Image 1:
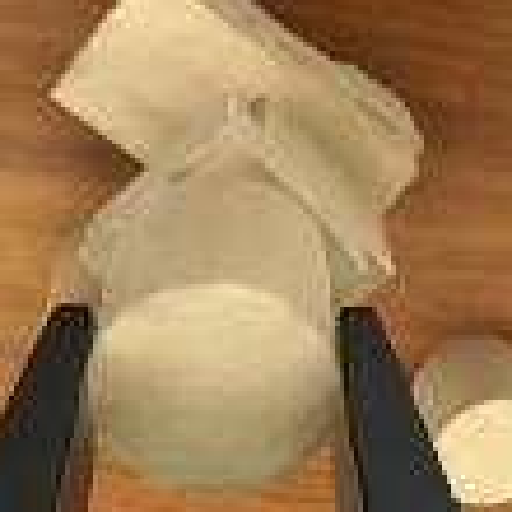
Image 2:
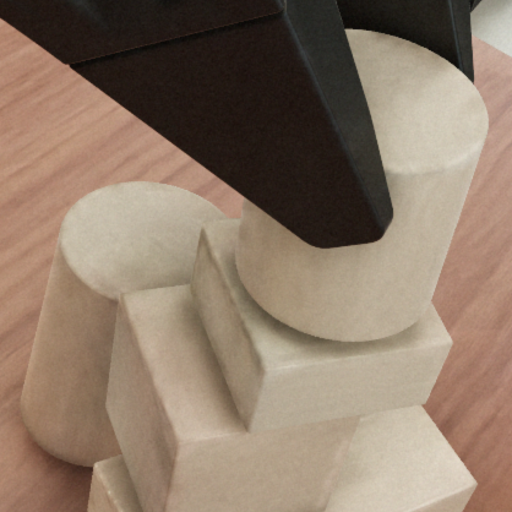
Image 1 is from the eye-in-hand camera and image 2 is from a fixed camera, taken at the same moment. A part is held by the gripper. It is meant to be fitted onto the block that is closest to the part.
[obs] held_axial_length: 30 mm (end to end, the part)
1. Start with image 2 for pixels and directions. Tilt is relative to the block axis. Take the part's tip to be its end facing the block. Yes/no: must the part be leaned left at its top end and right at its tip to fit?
no

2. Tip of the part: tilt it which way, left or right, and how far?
3° to the left

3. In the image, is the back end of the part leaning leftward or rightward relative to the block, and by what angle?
Leftward, 3°
